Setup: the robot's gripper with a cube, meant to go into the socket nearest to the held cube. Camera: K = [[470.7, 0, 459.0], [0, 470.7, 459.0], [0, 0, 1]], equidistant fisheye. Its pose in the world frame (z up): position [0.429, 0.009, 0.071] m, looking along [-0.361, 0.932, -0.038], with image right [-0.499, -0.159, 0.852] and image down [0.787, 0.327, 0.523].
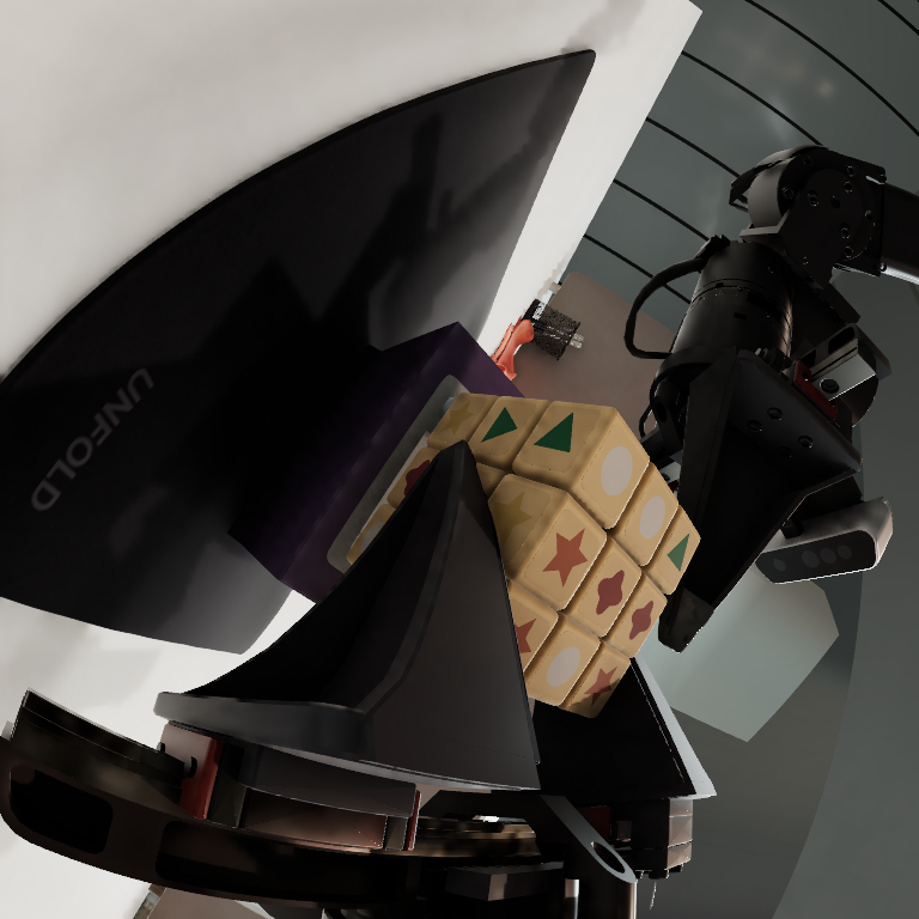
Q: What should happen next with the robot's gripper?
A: Swing the cube's back end 10 deg up in the image and 2 deg farther from the camera, pivoting on its leading end. Turn it 3 deg clockwise, as seen from its back end. Shift the cube 0.5 mm down in the image and 4.8 mm farther from the camera. Then guide it straight in.
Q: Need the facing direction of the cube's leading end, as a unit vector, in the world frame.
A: [-0.17, 0.81, -0.56]
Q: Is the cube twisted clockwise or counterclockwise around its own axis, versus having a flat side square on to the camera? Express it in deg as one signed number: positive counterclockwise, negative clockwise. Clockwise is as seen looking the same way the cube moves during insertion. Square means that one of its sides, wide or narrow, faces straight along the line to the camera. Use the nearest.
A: -8
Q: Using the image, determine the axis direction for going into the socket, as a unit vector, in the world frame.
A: [0.00, 0.84, -0.54]
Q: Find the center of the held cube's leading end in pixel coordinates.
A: (467,521)
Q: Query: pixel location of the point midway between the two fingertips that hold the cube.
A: (525,513)
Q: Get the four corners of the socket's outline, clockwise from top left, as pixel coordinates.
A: (451,393), (551,498), (476,638), (346,553)
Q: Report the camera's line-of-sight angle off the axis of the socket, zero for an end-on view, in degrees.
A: 38 deg
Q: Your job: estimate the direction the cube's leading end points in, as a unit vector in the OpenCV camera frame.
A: [-0.52, -0.17, 0.84]
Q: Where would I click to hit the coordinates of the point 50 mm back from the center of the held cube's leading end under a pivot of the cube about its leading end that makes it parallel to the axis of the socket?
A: (599,544)
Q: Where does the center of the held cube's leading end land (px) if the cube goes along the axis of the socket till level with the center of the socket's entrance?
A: (453,519)
